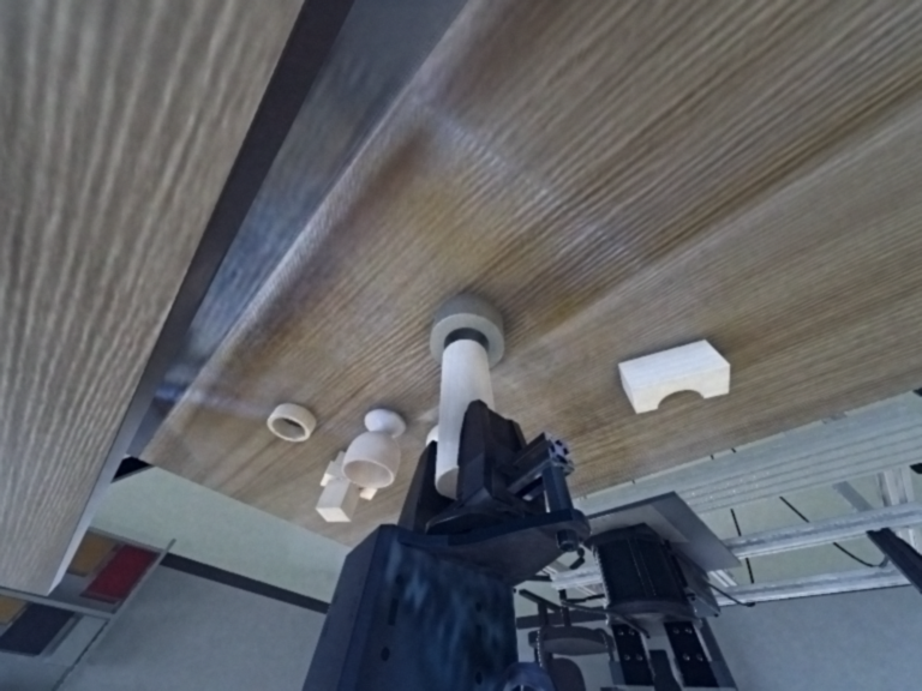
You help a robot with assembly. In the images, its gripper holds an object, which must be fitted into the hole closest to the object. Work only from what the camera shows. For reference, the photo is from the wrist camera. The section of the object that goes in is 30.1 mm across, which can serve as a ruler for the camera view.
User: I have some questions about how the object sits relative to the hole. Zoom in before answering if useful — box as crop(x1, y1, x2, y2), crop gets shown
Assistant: crop(400, 310, 530, 440)
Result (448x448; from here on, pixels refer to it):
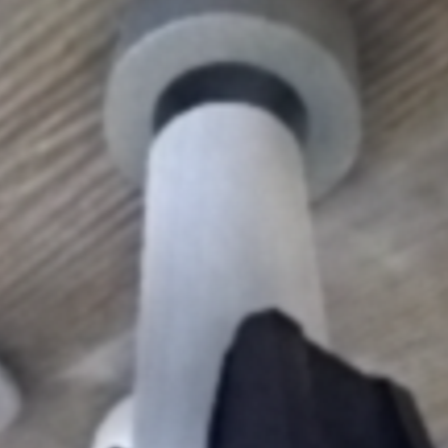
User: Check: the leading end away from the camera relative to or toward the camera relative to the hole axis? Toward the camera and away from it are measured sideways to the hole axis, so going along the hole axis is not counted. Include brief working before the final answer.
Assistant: Leading end at x=224, y=165, hole at x=230, y=127
Gap along the axis ≈ 8.2 mm
Pushed straight in, it lands at x=227, y=140
Its miss has a component of 13.4 px away from the camera
Scale that way ≈ 3.9 px/mm
Offset = 13.4 / 3.9 = 3.4 mm
Answer: Away
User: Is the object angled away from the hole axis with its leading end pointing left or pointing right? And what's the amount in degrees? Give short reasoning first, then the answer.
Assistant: Leading end at x=224, y=165
30 mm back along its center line: x=229, y=267
If it were straight, that would be at x=214, y=272
The difference has a component of 14.3 px right
At about 5.77 px/mm, that's 14.3 / 5.77 = 2.5 mm
Its tail end leans asin(2.5 / 30) = 5° that way, so its leading end points left
Answer: 5° left
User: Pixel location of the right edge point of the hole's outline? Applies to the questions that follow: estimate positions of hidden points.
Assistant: x=309, y=134
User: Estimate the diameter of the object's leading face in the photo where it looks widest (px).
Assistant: 152
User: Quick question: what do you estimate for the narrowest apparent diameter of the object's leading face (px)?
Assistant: 121
